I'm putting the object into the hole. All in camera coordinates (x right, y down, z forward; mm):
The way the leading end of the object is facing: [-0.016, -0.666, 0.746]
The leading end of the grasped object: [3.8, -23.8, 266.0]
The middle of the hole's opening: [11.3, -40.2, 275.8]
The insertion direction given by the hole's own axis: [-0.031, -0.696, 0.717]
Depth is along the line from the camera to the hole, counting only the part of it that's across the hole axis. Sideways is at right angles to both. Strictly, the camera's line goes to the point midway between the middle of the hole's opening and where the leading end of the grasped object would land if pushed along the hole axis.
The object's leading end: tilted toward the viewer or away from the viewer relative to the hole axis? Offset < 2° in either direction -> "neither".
Away
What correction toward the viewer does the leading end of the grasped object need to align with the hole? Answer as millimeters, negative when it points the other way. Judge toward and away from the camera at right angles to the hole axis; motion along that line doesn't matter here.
+4.3
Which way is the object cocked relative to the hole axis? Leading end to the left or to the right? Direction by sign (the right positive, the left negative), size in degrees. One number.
+1
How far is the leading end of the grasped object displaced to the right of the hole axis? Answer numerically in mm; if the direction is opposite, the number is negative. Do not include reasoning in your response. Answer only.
-8.4
